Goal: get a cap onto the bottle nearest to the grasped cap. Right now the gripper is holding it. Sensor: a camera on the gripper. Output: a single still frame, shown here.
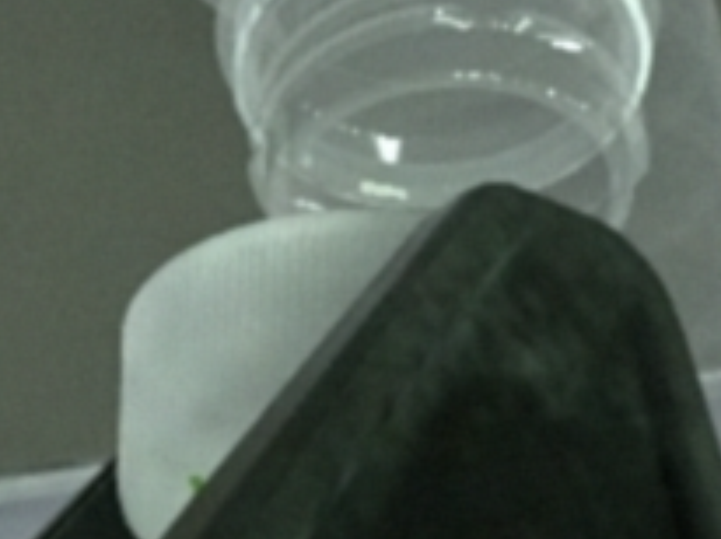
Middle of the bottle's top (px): [448, 202]
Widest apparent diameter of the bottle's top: 371 px
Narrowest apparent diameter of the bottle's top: 243 px
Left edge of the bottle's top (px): [264, 212]
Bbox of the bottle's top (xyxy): [265, 72, 636, 316]
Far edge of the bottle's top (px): [451, 316]
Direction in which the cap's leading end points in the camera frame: [0.05, -0.81, 0.59]
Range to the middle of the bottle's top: 13.6 cm
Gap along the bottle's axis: 12 mm
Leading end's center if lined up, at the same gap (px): [458, 345]
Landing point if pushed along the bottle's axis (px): [355, 202]
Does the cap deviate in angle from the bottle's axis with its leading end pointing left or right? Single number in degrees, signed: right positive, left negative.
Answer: 1.0
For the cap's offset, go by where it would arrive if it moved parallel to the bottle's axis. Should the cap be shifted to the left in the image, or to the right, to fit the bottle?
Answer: It should be shifted to the right.
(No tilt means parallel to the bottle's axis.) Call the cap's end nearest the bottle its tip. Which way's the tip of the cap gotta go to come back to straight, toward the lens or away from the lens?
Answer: Away
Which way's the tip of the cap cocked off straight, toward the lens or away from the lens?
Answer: Toward
